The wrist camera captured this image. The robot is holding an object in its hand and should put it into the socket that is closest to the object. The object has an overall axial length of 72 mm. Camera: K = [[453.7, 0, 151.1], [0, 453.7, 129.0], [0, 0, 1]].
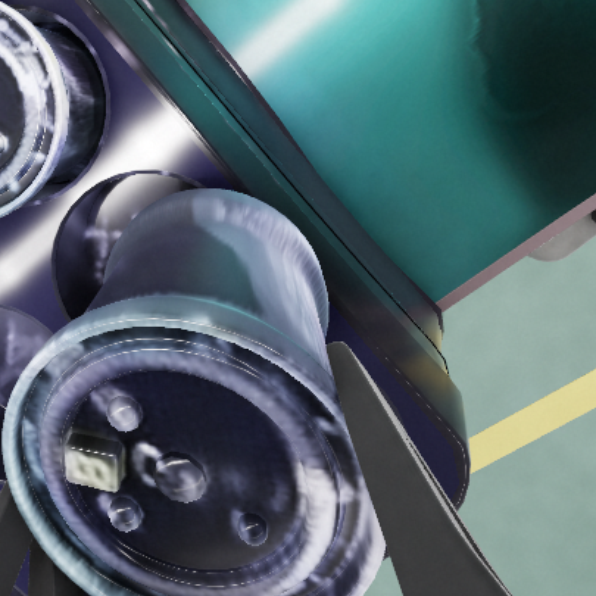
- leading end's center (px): x=212, y=286
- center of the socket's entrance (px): x=147, y=272
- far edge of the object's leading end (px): x=181, y=369
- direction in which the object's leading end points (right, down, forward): [0.22, -0.19, 0.96]
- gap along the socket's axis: 7 mm
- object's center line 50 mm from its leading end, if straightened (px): x=197, y=379
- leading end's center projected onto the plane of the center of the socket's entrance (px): x=214, y=277
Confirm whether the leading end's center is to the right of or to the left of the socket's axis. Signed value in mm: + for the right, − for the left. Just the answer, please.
23
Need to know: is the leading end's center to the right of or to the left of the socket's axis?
right
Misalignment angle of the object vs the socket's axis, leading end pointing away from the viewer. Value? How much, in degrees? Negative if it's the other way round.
-6
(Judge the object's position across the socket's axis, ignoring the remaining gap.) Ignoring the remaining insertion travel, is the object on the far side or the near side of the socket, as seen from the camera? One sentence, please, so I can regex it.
It is on the near side.
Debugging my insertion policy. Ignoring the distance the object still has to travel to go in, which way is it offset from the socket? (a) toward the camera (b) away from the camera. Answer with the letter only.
a
